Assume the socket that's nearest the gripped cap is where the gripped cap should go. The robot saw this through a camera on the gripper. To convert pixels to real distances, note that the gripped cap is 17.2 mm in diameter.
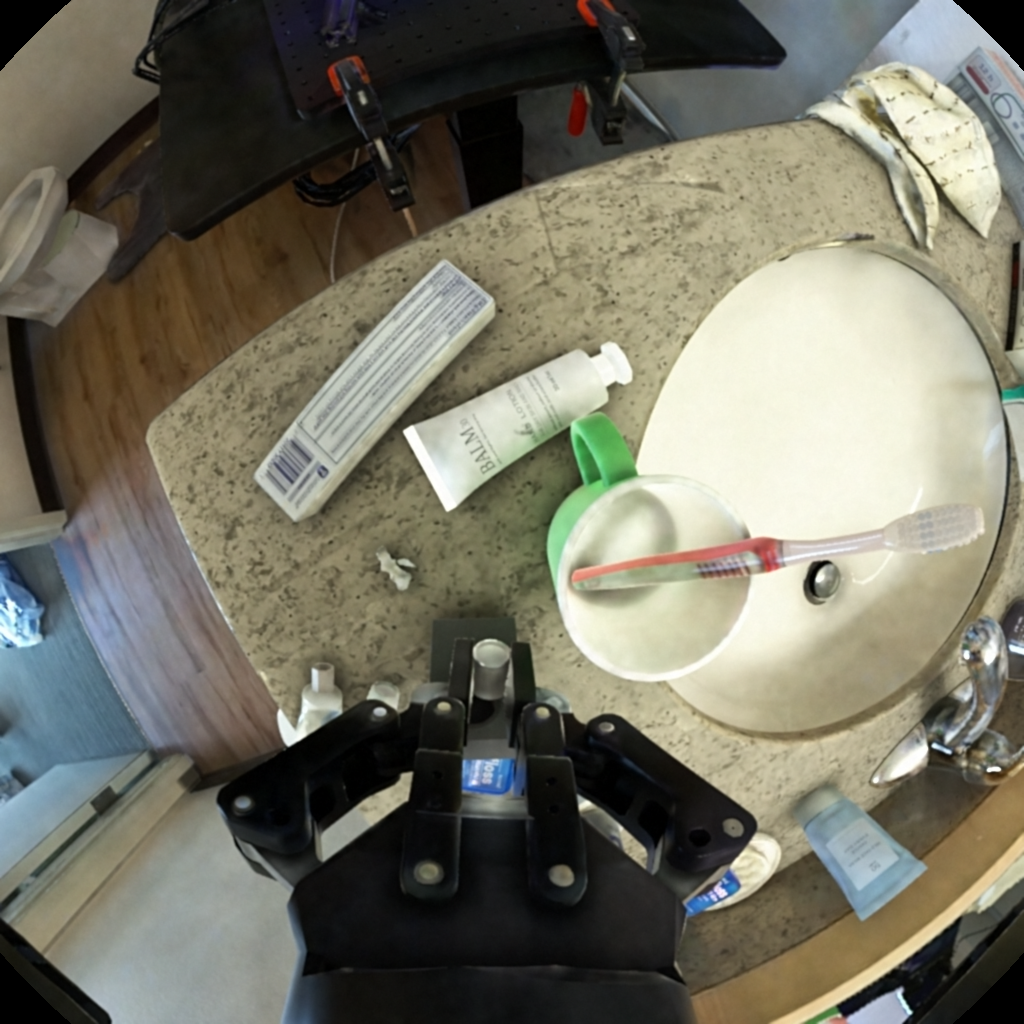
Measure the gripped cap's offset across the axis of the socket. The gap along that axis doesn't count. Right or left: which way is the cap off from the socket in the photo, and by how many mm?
Right, 7 mm
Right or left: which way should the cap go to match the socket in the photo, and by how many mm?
Left, 7 mm
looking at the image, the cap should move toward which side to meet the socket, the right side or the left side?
the left side
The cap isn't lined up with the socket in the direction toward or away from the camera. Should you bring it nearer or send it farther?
Farther
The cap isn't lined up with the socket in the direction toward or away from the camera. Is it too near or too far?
Too near
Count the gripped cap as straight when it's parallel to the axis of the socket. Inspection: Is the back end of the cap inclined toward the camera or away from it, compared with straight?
The back end is inclined 8° away from the camera.
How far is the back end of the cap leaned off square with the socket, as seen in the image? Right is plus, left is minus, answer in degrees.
4°
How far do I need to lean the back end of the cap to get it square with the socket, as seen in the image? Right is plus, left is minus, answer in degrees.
-4°
